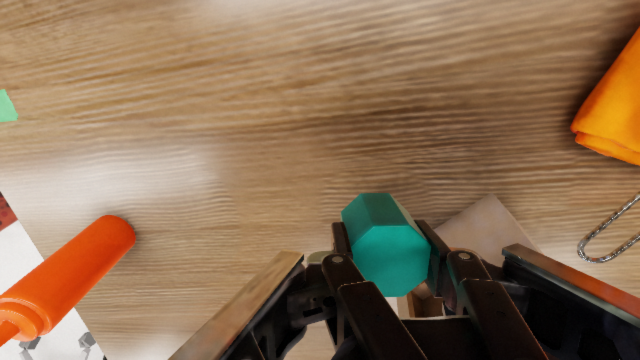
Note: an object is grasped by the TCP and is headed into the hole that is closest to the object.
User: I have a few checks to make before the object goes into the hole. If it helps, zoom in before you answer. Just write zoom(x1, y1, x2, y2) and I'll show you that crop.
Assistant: zoom(310, 110, 560, 360)
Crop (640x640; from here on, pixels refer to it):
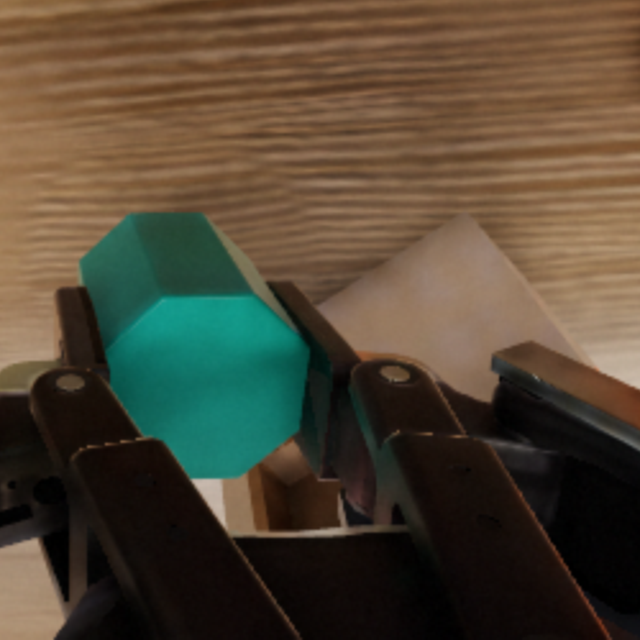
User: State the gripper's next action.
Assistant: Turn the object 11° clockwise, as seen from its rear end. Shift the object 2.4 mm toward the camera. Then slide it straight in.
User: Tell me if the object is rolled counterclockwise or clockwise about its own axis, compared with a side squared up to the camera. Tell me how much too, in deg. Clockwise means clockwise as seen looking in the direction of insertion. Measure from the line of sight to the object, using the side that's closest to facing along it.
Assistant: clockwise, 13°
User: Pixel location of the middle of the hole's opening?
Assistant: [347, 494]
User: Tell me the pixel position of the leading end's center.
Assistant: [241, 391]
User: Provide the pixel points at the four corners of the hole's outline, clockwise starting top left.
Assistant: [257, 461], [401, 378], [471, 539], [284, 626]
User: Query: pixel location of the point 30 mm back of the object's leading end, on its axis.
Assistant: [141, 299]
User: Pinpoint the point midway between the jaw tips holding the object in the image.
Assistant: [172, 322]
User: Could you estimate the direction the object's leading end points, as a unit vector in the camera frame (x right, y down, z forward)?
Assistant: [0.71, 0.66, 0.23]
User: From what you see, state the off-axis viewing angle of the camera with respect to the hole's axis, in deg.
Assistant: 49°
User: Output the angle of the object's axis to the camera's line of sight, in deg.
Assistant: 56°
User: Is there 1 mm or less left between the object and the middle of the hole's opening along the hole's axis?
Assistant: no
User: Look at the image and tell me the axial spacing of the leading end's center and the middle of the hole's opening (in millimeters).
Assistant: 33.0 mm
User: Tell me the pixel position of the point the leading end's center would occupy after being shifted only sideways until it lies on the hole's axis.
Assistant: [245, 396]
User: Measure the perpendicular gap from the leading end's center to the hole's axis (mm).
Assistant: 2.4 mm
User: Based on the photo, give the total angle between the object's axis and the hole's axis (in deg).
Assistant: 2°
